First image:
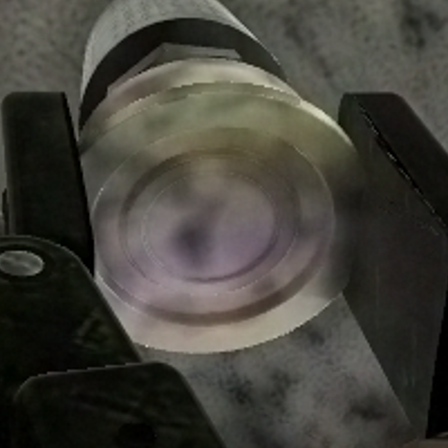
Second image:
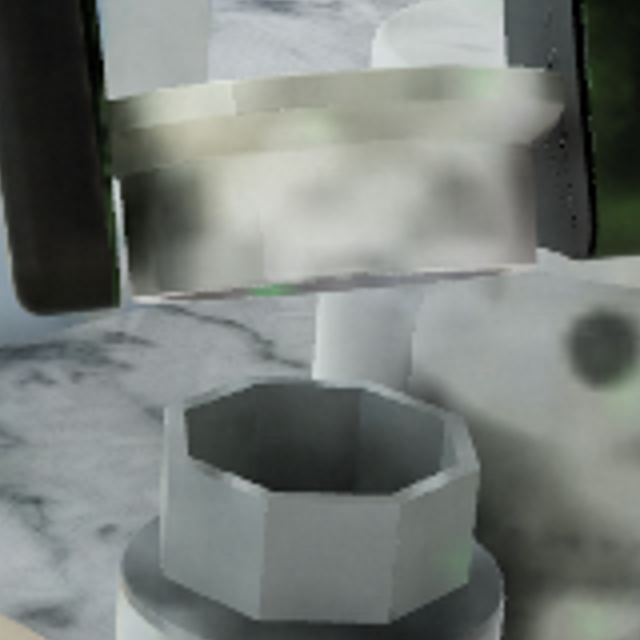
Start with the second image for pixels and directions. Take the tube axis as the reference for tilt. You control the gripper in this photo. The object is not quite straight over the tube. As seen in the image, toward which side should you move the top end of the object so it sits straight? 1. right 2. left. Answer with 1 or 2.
1
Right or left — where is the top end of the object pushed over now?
It is pushed over to the left.
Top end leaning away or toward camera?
away
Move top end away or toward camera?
toward
